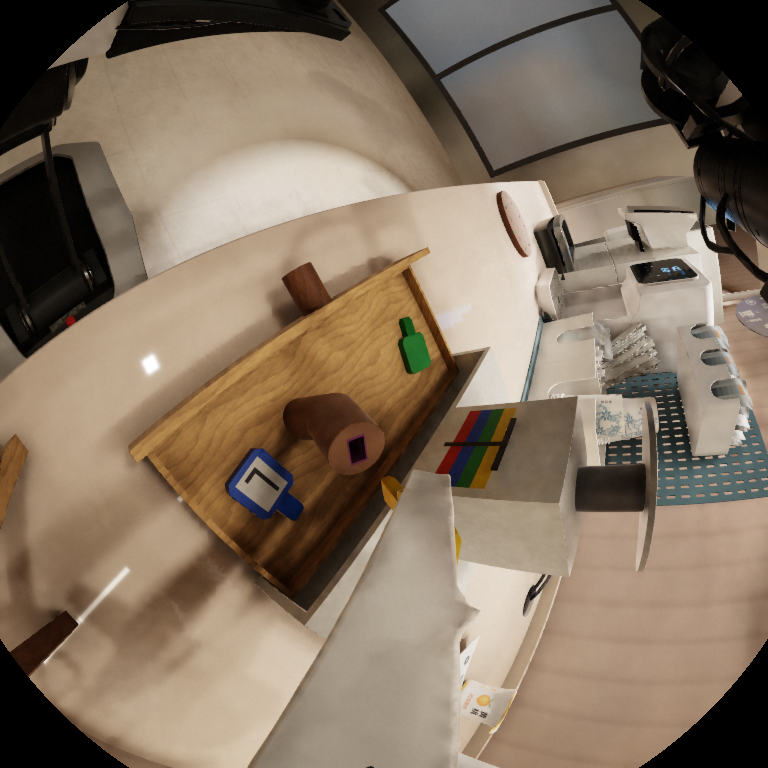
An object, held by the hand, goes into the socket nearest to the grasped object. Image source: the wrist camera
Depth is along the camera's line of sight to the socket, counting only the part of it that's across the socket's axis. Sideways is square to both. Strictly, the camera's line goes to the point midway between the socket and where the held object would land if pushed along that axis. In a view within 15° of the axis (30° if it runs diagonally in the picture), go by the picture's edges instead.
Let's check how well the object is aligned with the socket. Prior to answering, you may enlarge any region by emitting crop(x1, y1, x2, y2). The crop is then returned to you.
crop(280, 410, 390, 520)
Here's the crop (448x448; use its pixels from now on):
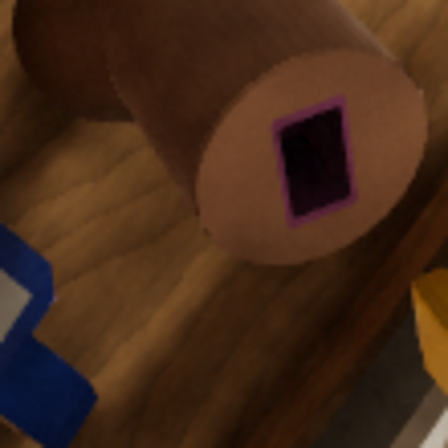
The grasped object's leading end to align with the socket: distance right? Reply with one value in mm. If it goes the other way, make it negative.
0.0
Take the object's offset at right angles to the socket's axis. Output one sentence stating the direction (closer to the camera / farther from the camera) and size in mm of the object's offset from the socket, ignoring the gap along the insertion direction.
The object is 6.7 mm farther from the camera.
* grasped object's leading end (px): (429, 302)
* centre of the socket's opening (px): (316, 163)
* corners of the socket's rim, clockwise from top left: (278, 128), (340, 105), (351, 195), (292, 219)
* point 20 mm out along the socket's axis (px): (422, 295)
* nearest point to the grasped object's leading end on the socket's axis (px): (398, 266)
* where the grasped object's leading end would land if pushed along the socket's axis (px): (346, 202)
